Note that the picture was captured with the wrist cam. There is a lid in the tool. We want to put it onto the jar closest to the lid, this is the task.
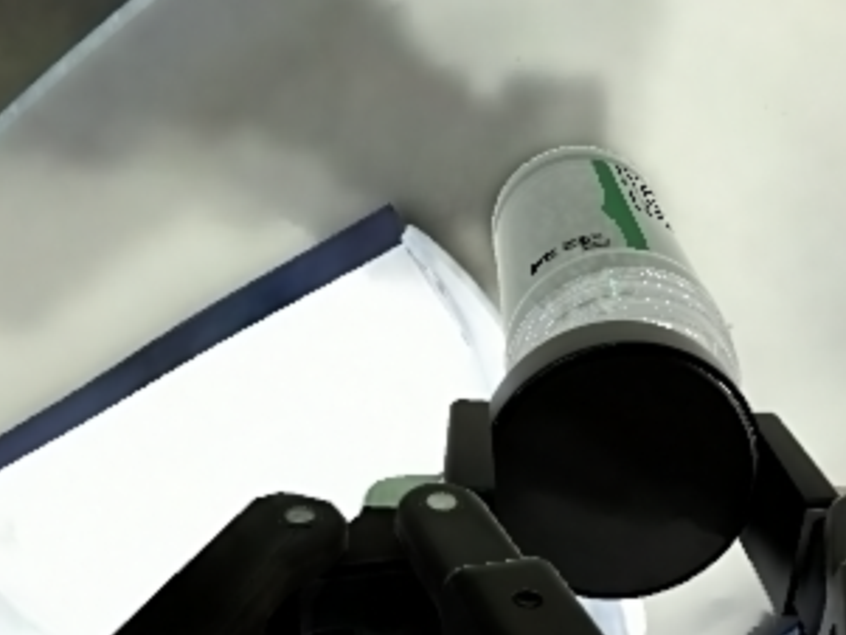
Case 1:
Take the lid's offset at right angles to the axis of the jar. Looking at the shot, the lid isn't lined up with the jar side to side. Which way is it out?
Left

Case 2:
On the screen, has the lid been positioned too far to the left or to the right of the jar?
It has been positioned too far to the left.

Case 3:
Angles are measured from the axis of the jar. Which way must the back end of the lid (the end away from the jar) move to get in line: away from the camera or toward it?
Away from the camera

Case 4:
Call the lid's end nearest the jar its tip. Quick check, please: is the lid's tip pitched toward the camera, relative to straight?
No
